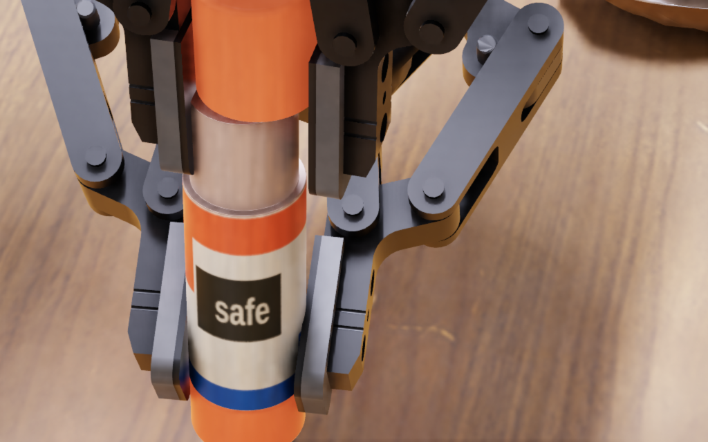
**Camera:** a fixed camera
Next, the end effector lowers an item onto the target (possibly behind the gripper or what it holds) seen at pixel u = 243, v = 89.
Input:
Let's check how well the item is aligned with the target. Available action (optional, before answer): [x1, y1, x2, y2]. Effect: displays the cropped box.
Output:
[180, 0, 460, 280]
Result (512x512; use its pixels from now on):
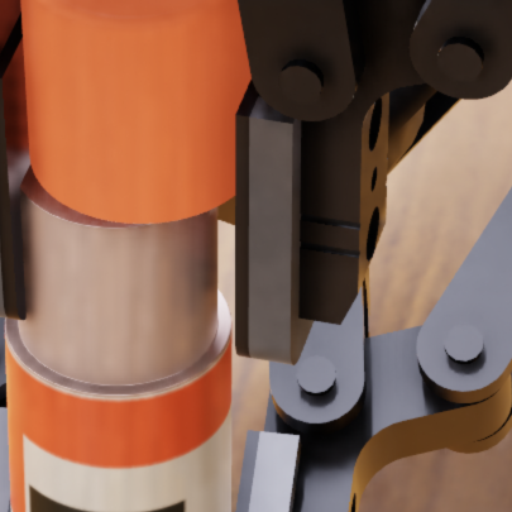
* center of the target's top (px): (115, 163)
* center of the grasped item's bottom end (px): (146, 150)
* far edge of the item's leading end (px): (144, 78)
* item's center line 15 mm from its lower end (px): (141, 47)
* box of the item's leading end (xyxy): [29, 78, 262, 224]
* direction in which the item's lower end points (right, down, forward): [0.01, 0.75, 0.67]
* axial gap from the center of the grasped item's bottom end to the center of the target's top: 2.8 mm
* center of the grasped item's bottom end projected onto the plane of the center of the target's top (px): (146, 169)
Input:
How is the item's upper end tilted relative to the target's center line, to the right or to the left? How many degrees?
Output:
2° left
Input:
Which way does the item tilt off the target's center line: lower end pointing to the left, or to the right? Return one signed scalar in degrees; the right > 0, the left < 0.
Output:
2
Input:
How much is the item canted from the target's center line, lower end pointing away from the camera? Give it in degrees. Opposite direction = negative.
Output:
1
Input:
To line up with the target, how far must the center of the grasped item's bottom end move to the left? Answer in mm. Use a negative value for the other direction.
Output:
3.6
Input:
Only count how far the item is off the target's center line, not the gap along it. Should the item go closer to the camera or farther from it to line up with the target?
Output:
Farther
